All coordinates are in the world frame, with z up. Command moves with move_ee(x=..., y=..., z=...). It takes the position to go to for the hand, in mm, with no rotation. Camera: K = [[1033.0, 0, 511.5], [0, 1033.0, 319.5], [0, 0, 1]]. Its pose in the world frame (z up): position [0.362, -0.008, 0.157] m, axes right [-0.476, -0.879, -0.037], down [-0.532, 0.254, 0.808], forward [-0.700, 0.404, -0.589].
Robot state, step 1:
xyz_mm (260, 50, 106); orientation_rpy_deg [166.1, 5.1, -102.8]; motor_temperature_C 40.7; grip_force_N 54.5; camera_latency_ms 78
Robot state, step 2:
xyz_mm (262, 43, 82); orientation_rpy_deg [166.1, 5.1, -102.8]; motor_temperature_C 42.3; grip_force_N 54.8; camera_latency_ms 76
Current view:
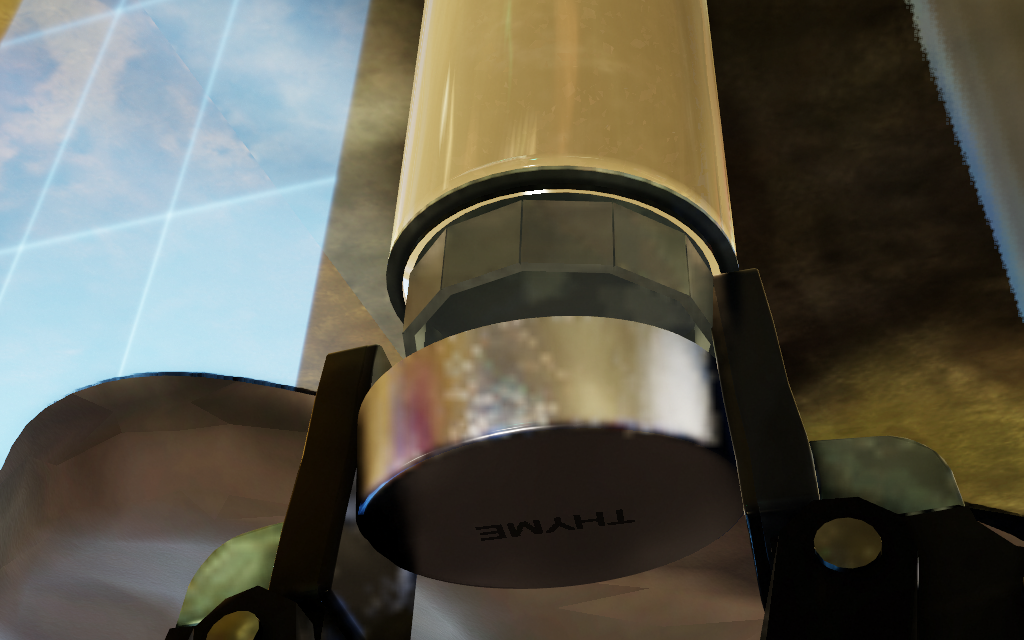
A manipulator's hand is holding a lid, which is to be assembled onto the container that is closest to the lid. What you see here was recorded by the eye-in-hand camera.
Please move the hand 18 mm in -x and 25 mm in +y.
move_ee(x=244, y=68, z=82)
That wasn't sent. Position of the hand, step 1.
(260, 50, 106)
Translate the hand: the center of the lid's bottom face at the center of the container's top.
move_ee(x=264, y=40, z=76)
